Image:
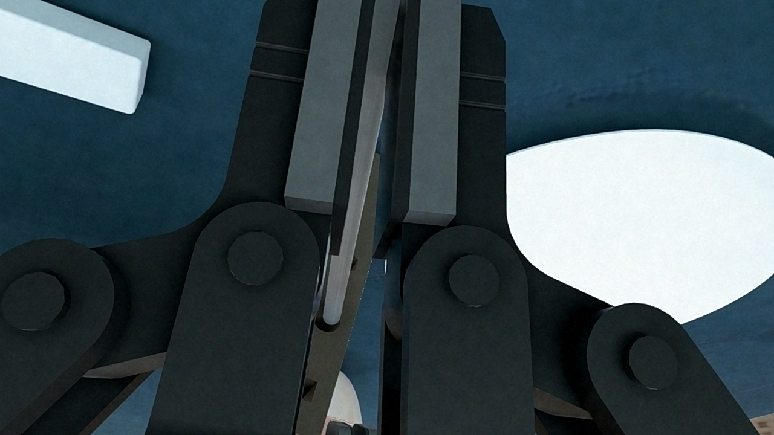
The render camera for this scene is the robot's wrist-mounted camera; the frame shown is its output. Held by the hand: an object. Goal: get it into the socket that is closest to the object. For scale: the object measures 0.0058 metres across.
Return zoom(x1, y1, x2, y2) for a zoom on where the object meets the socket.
zoom(300, 270, 400, 370)
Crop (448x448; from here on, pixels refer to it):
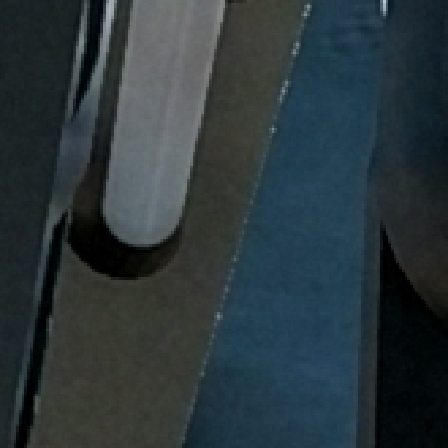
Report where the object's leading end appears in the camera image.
[141, 212]
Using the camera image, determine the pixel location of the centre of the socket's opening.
[122, 219]
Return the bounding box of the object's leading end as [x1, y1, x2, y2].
[103, 176, 180, 249]
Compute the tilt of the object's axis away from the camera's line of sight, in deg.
21.6
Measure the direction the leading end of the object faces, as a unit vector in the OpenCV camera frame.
[-0.15, 0.53, 0.83]
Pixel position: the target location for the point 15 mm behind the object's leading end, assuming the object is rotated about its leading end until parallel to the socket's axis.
[205, 127]
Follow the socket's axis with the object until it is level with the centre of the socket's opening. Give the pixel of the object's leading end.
[132, 225]
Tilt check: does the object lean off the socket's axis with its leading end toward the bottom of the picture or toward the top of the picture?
up
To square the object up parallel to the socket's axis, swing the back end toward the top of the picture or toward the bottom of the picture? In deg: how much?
3.8 deg up
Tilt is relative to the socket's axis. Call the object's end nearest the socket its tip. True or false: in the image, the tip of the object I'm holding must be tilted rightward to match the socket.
False
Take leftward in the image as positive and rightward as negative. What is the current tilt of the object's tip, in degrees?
-13.4°
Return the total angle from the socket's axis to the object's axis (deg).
14.0
